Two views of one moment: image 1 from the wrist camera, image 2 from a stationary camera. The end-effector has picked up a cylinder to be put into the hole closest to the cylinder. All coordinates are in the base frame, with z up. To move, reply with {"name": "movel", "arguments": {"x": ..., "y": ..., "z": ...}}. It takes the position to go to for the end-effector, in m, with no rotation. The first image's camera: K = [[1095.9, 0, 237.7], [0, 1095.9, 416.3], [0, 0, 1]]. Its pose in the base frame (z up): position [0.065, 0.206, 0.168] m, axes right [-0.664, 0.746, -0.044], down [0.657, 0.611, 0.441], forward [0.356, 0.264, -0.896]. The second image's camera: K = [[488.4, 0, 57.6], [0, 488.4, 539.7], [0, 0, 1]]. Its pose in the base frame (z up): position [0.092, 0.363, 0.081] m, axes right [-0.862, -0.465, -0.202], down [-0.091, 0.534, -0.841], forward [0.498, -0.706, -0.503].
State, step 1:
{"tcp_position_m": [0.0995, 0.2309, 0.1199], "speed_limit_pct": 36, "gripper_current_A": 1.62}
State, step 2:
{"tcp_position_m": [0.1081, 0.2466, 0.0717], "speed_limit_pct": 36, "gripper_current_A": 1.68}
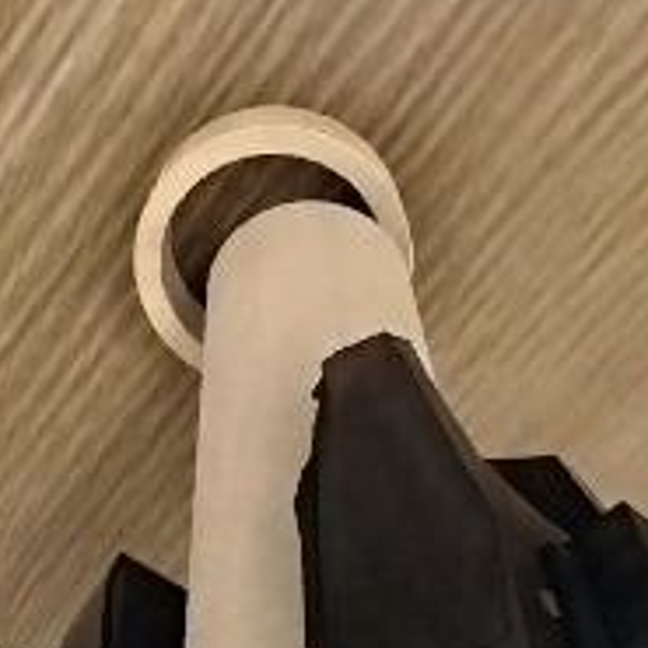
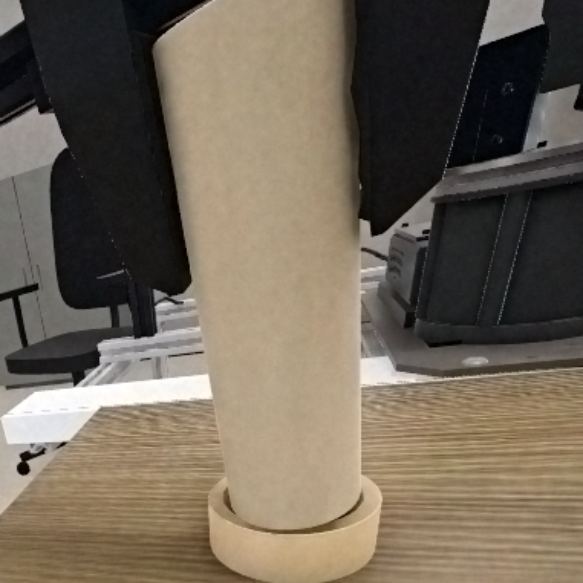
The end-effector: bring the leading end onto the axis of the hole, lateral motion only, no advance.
{"name": "movel", "arguments": {"x": 0.1093, "y": 0.2407, "z": 0.0717}}

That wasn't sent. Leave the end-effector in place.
{"name": "movel", "arguments": {"x": 0.1081, "y": 0.2466, "z": 0.0717}}
